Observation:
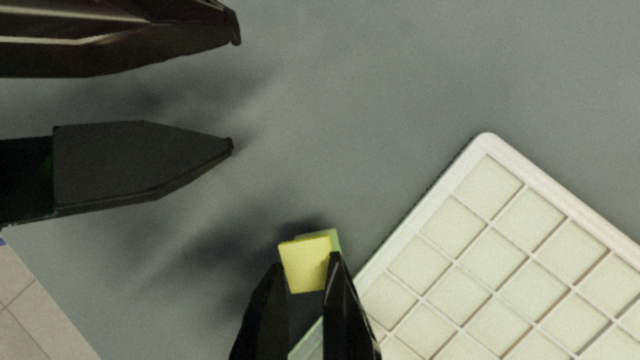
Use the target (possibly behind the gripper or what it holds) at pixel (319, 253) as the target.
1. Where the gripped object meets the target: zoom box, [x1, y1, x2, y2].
[230, 180, 370, 320]
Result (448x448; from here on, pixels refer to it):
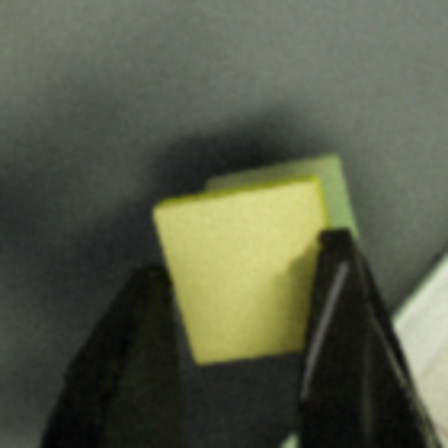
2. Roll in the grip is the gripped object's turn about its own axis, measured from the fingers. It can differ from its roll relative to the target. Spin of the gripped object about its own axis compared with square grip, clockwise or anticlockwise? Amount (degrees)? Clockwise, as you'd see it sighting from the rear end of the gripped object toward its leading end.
0°
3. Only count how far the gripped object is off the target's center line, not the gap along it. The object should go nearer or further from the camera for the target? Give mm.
Further, 5.9 mm.
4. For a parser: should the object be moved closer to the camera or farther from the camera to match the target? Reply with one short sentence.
It should be moved farther from the camera.
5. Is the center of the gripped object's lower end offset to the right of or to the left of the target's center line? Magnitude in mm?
Left, 3.2 mm
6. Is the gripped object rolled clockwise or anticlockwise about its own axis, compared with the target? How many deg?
0°
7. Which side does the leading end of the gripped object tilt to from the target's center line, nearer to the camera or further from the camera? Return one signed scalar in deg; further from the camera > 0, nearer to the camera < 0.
-6
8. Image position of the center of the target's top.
(286, 235)
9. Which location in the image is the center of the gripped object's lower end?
(257, 266)
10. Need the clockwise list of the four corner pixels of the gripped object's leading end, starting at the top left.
(158, 201), (317, 172), (359, 333), (201, 354)
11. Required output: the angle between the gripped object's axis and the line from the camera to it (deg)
30°
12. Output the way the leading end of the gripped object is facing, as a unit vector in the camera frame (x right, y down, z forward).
[0.20, -0.16, 0.97]
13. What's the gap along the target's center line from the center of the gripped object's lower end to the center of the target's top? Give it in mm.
31.9 mm
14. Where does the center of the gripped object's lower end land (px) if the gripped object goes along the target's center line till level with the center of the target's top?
(278, 202)
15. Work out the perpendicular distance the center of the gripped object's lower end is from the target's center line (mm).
6.7 mm
